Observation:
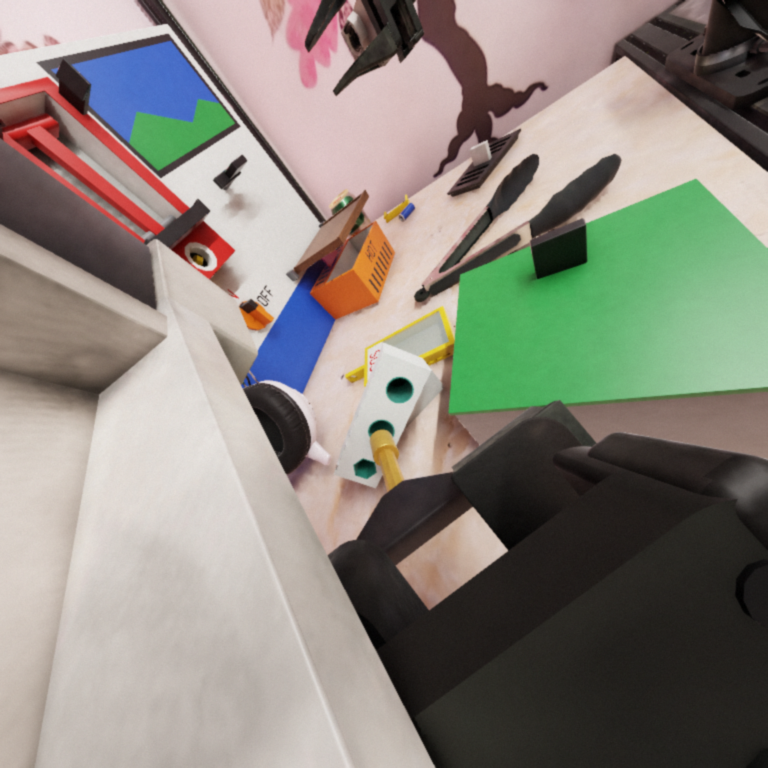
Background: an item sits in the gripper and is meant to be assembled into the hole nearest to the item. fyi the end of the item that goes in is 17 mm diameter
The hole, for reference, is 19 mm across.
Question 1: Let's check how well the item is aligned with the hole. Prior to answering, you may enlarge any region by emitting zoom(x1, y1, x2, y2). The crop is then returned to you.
zoom(320, 380, 430, 490)
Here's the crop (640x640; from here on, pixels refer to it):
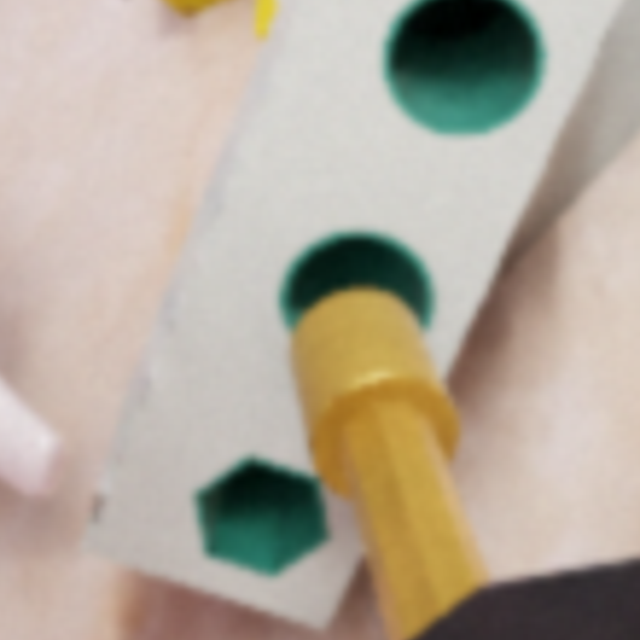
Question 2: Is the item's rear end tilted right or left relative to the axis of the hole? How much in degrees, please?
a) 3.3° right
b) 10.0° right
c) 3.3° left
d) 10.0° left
b
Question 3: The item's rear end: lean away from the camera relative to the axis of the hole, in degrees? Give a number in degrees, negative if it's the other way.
-0.3
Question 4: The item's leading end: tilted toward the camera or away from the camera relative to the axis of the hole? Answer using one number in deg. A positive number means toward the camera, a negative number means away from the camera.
-0.3
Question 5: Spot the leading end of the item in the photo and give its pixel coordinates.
[353, 342]
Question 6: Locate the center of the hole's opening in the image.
[357, 300]
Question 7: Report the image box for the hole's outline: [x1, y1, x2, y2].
[287, 237, 427, 362]
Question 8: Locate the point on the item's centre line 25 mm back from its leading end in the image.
[391, 457]
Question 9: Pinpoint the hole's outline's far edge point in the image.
[356, 362]
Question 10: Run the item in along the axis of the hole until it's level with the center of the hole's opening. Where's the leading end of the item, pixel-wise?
[354, 290]
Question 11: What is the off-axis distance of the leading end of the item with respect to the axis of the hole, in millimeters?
2 mm
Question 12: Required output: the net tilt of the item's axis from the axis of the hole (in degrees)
10.0°
